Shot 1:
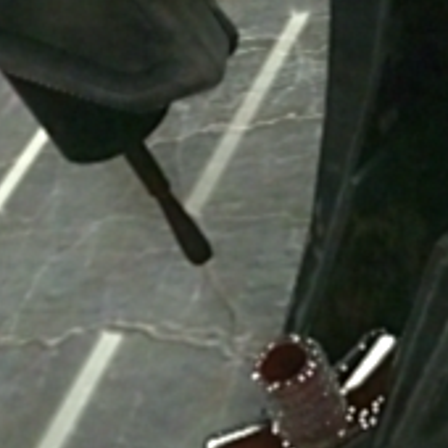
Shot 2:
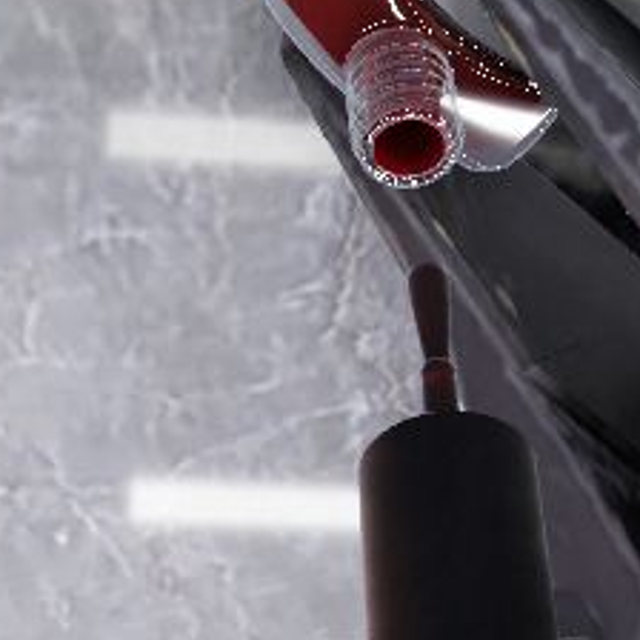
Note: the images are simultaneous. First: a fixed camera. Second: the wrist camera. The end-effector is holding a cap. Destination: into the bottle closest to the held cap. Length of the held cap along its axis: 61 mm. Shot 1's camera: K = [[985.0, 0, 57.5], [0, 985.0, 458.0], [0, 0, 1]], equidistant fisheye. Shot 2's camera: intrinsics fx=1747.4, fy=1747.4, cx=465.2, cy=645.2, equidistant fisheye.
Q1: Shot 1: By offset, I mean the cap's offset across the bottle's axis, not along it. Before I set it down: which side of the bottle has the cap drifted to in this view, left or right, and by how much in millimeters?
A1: Left, 2.6 millimeters

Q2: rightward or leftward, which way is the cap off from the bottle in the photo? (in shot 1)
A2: leftward

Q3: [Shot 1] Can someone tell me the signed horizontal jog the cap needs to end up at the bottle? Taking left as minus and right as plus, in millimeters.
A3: +2.6 mm

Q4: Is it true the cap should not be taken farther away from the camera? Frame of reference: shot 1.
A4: Yes

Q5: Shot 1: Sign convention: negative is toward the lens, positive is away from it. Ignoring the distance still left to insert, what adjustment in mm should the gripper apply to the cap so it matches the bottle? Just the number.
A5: -2.2

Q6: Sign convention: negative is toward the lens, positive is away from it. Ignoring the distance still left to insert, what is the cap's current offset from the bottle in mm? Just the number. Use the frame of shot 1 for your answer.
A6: 2.2
